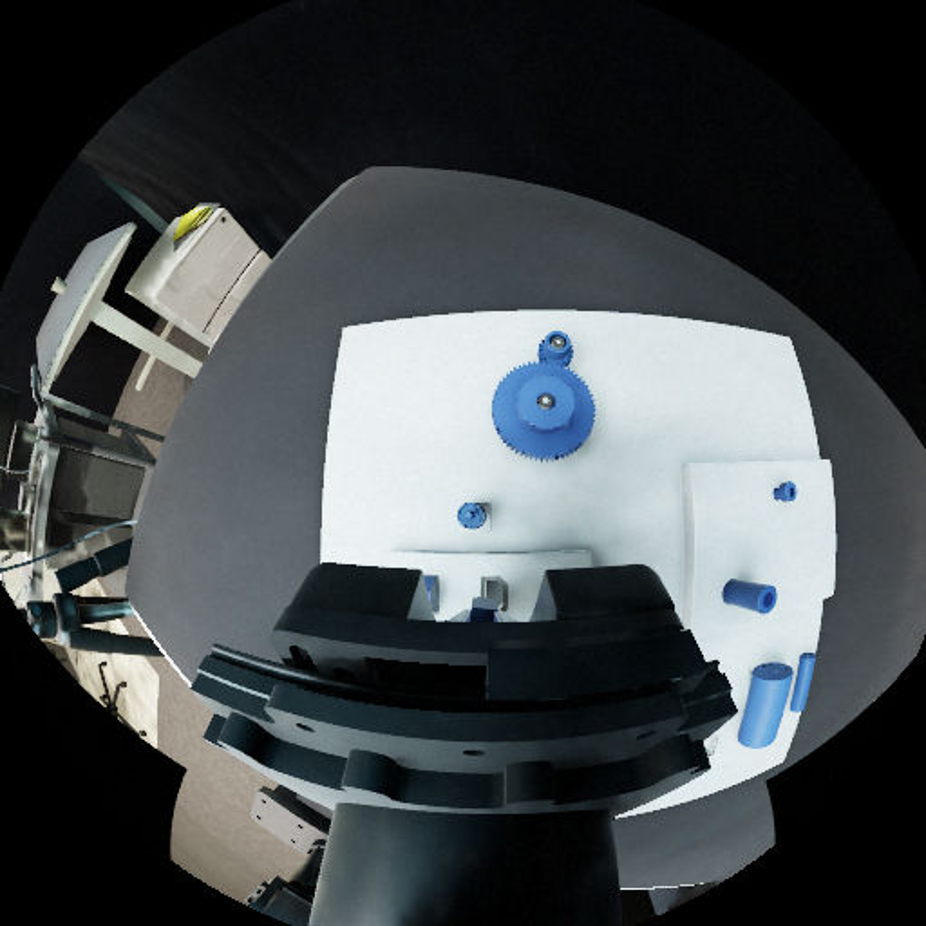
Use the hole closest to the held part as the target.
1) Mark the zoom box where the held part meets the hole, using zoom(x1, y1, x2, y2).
zoom(380, 500, 570, 690)
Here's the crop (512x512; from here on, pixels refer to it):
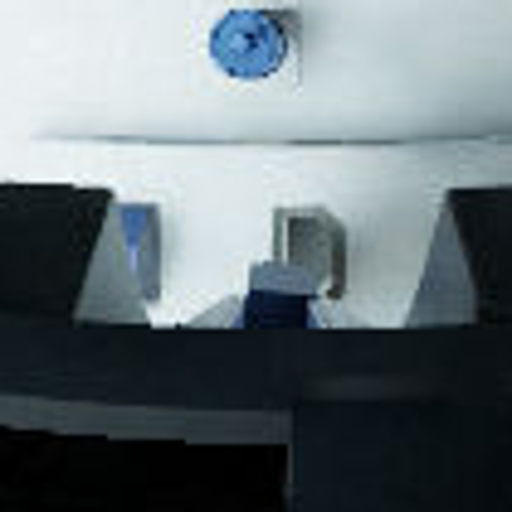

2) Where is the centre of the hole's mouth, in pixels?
(308, 260)

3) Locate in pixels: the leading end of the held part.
(276, 301)

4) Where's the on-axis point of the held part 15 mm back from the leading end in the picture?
(276, 326)

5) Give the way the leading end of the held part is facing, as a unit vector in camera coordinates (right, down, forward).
[0.06, 0.12, 0.99]

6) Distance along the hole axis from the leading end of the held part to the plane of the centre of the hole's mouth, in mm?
Unclear from nearly end-on: about 0 to 21 mm. A side view would help.

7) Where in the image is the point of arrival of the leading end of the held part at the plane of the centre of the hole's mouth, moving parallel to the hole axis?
(281, 287)

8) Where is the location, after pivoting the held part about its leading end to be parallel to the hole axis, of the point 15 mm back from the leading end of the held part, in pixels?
(270, 321)

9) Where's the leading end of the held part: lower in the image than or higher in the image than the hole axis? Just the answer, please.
Lower

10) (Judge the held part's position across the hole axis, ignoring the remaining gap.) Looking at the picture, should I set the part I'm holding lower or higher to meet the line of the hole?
higher

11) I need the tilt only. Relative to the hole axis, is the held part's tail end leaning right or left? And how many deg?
Right, 4°
